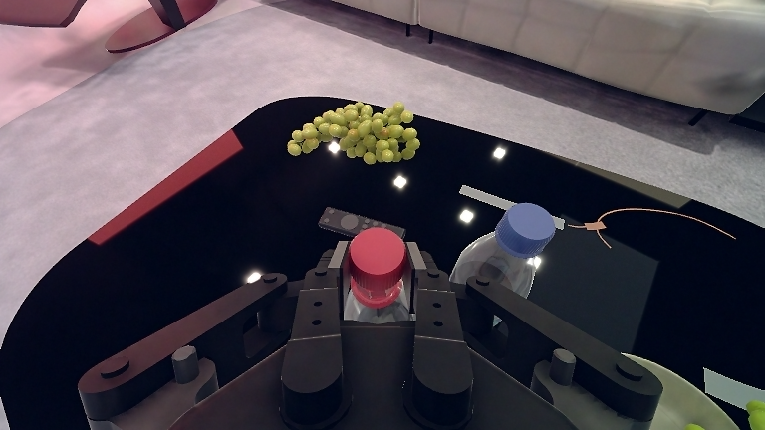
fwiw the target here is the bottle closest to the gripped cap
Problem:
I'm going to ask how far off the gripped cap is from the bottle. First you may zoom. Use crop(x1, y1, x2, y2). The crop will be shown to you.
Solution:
crop(320, 210, 420, 310)
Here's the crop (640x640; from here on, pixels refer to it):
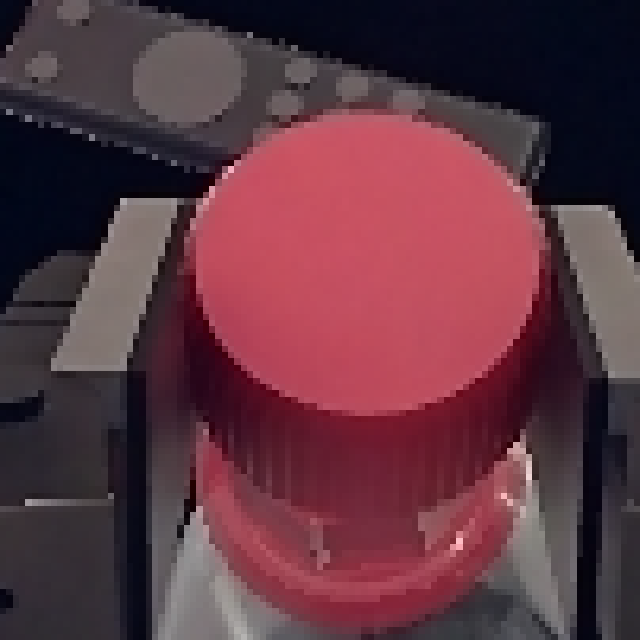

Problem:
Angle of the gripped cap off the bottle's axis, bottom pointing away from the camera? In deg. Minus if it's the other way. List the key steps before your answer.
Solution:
Bottom at (365, 350)
10 mm back along its center line: (366, 292)
If it were straight, that would be at (357, 299)
The difference has a component of 5.6 px away from the camera
At about 11.26 px/mm, that's 5.6 / 11.26 = 0.5 mm
Its top leans asin(0.5 / 10) = 3° that way, so its bottom points toward the camera
So: -3

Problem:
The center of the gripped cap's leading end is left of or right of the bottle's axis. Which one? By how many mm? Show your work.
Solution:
Bottom at (365, 350), bottle at (349, 390)
Gap along the axis ≈ 6.6 mm
Pushed straight on, it lands at (369, 381)
Its miss has a component of 21.7 px right
Scale that way ≈ 11.27 px/mm
Offset = 21.7 / 11.27 = 1.9 mm
So: right, 1.9 mm
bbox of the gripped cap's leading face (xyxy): [188, 199, 541, 521]
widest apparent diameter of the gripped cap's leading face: 353 px
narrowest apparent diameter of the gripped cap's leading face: 320 px
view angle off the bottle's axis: 23°
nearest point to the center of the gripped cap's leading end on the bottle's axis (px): (343, 359)
